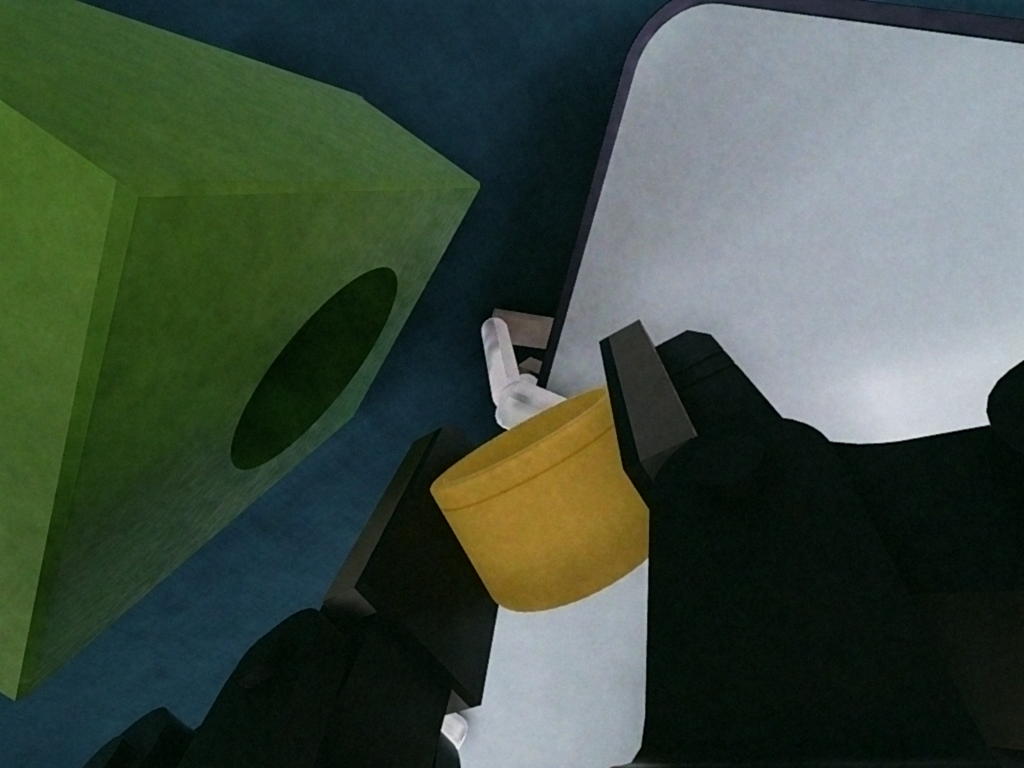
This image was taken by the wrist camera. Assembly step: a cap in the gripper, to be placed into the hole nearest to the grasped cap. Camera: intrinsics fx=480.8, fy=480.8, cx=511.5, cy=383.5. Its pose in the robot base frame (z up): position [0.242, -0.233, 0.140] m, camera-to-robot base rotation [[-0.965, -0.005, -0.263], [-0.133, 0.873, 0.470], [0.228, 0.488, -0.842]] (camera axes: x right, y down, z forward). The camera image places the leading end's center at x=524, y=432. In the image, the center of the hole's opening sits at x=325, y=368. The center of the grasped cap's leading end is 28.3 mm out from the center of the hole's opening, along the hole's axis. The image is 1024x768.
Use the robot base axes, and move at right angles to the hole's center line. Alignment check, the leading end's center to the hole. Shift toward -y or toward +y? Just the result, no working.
+y
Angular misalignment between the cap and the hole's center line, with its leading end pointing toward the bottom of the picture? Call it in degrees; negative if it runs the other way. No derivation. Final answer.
-26
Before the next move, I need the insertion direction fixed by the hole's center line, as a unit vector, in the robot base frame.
[0.81, -0.41, -0.43]
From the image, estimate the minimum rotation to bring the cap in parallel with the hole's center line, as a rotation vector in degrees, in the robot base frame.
[5, -13, 22]
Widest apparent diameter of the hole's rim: 252 px
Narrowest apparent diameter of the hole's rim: 72 px
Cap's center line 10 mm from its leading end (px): x=557, y=493
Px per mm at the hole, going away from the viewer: 2.1
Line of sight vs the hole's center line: 74°
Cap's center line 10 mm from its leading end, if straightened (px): x=580, y=471
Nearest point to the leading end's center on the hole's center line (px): x=490, y=481
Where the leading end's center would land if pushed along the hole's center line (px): x=360, y=319
